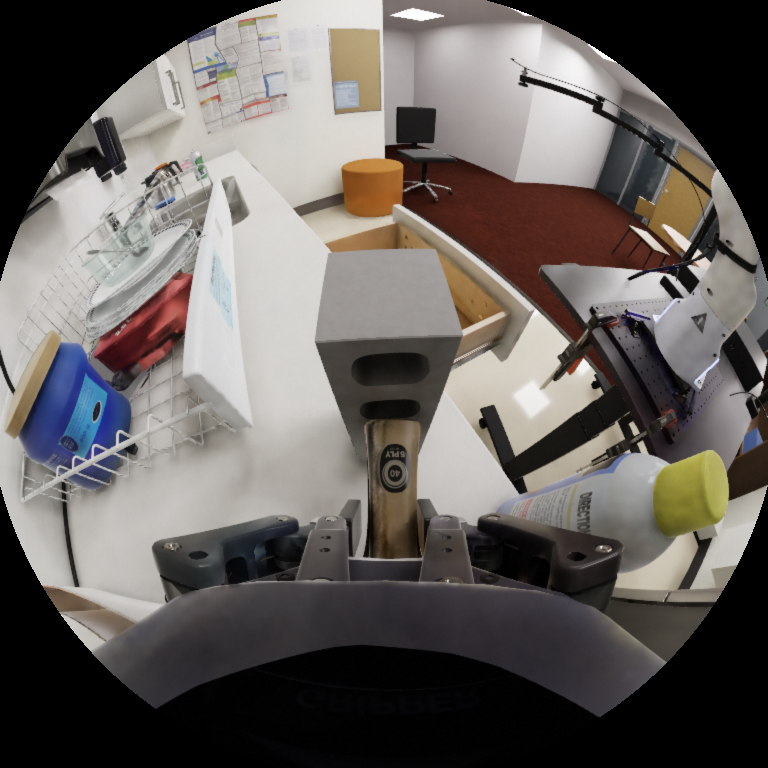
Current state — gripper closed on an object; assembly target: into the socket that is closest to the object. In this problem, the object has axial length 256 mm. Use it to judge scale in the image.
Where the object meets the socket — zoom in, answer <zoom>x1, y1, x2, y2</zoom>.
<zoom>280, 400, 500, 620</zoom>
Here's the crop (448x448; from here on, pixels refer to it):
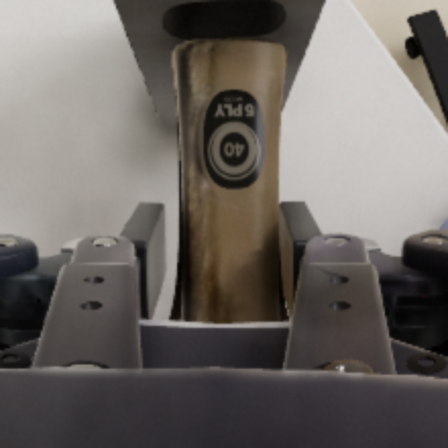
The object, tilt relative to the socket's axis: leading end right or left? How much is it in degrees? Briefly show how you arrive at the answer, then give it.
Leading end at (229, 51)
50 mm back along its center line: (226, 227)
If it were straight, that would be at (240, 226)
The difference has a component of 14.2 px left
At about 3.84 px/mm, that's 14.2 / 3.84 = 3.7 mm
Its back end leans asin(3.7 / 50) = 4° that way, so its leading end points right
=> Right, 4°
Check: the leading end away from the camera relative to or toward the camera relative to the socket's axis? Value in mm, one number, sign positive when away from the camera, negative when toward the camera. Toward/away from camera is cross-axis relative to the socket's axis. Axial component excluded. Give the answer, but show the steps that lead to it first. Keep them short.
Leading end at (229, 51), socket at (224, 21)
Gap along the axis ≈ 4.8 mm
Pushed straight in, it lands at (228, 36)
Its miss has a component of 15.6 px away from the camera
Scale that way ≈ 1.4 px/mm
Offset = 15.6 / 1.4 = 11.1 mm
=> +11.1
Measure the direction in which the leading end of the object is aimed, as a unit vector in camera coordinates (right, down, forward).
[0.02, -0.87, 0.50]
